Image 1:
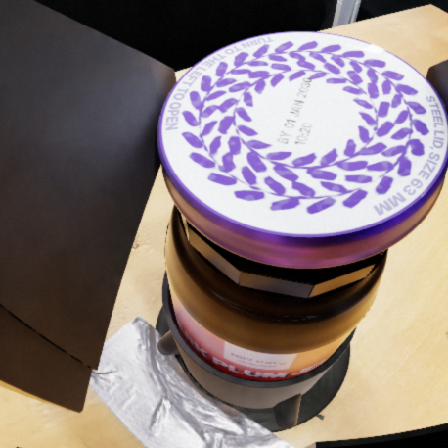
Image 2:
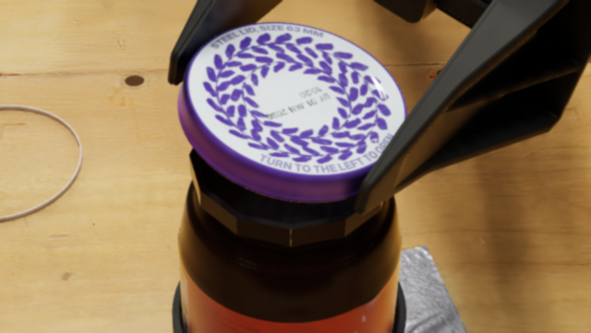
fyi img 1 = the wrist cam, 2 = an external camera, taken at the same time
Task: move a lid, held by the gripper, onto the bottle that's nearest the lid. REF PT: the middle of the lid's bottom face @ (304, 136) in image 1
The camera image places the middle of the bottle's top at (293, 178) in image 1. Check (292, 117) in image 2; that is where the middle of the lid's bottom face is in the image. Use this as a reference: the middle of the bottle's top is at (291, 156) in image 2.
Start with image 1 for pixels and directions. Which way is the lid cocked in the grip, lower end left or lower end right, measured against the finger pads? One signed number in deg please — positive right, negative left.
0

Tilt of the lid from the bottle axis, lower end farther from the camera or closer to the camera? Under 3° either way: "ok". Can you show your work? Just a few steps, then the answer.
If it were straight, the lid would be seen about 49° from end-on
It's seen about 44° from end-on
Its rear end leans 49 - 44 = 5° closer to the camera, so its lower end points farther from the camera
Answer: farther

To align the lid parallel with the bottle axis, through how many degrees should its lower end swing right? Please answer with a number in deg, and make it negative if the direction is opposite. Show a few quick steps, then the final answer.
Lower end at (304, 136)
10 mm back along its center line: (305, 104)
If it were straight, that would be at (313, 102)
The difference has a component of 7.0 px left
At about 4.63 px/mm, that's 7.0 / 4.63 = 1.5 mm
Its rear end leans asin(1.5 / 10) = 9° that way, so its lower end points right
Answer: -9
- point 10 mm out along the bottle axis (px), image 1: (300, 151)
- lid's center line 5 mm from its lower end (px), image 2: (295, 105)
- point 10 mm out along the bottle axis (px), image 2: (292, 130)
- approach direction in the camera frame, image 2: [-0.02, 0.74, 0.68]
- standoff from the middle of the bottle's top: 14.9 mm
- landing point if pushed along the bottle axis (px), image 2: (291, 156)
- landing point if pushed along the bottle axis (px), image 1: (293, 178)

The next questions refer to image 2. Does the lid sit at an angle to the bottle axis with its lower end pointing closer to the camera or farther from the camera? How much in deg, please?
3° farther

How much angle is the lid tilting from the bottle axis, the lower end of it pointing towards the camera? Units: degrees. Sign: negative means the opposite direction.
-3
